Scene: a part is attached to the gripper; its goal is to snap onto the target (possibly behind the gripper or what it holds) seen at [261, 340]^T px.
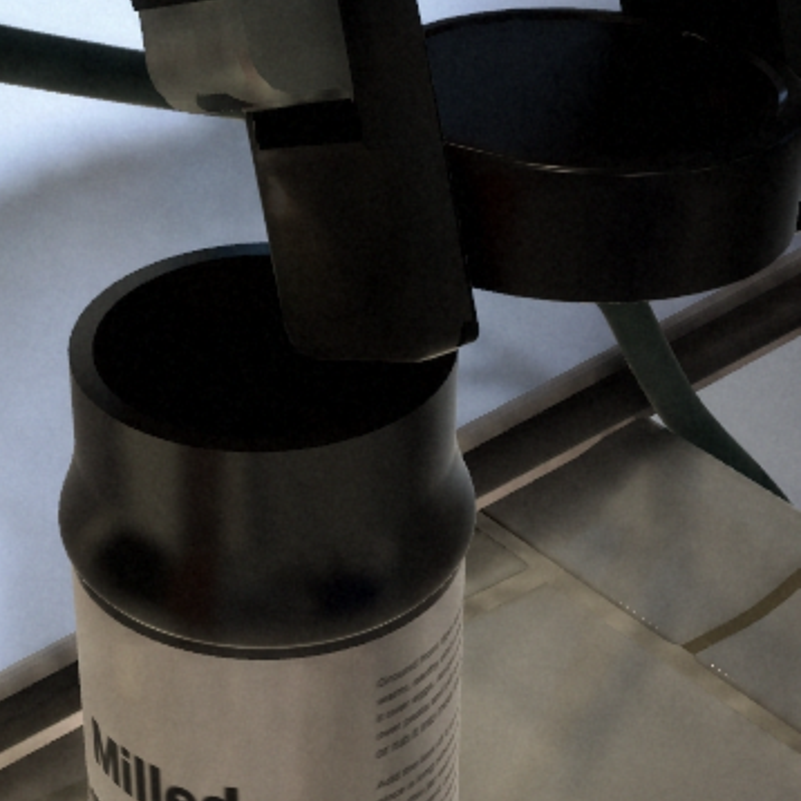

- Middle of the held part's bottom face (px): (566,208)
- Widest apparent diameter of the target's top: 391 px
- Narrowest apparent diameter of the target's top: 208 px
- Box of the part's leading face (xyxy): [345, 124, 794, 305]
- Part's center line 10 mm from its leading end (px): (576,117)
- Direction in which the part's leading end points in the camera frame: [0.02, 0.87, 0.50]
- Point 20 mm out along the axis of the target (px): (259,169)
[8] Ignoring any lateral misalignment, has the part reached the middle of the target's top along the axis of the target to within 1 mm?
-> No
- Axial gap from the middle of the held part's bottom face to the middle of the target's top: 9.6 mm
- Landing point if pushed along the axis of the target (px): (562,289)
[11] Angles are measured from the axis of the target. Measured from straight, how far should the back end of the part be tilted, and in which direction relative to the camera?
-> 6°, toward the camera
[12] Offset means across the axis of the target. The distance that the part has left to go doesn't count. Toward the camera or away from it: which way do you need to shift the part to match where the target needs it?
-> Toward
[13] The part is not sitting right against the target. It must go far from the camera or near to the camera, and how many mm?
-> Near to the camera, by 10.8 mm.
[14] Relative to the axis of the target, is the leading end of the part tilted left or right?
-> Left
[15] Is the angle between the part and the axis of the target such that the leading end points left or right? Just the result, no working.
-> Left
